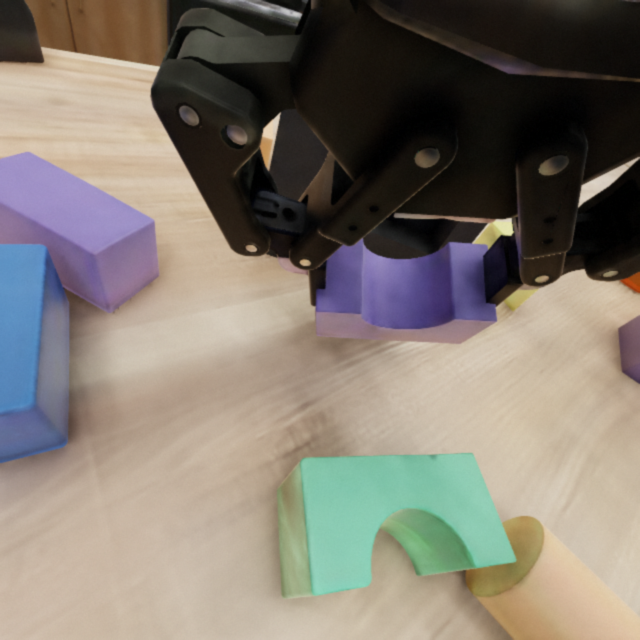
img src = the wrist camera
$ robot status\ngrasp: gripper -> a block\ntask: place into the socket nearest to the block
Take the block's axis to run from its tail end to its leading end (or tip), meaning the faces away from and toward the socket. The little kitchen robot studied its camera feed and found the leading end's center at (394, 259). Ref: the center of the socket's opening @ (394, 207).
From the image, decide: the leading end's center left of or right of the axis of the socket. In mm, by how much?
0 mm
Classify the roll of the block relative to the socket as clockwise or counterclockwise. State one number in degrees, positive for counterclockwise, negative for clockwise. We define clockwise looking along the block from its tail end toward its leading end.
15.4
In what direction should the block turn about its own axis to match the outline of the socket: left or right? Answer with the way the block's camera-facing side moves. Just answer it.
Right
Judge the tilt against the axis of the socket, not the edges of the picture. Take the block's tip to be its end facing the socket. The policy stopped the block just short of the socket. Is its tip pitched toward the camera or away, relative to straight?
Its tip is pitched toward the camera.
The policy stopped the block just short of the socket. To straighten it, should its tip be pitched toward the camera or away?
Its tip should be pitched away from the camera.
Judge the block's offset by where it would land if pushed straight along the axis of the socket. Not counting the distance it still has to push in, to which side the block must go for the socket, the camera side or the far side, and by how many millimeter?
To the camera side, 4 mm.
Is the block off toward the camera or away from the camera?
away from the camera
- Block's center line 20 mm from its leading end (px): (394, 296)
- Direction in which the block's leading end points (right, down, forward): [0.07, -0.95, 0.31]
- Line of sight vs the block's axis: 61.5 deg
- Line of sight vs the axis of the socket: 28.0 deg
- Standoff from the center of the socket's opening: 46 mm
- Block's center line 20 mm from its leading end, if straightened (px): (394, 285)
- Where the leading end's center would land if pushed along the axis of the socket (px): (394, 213)
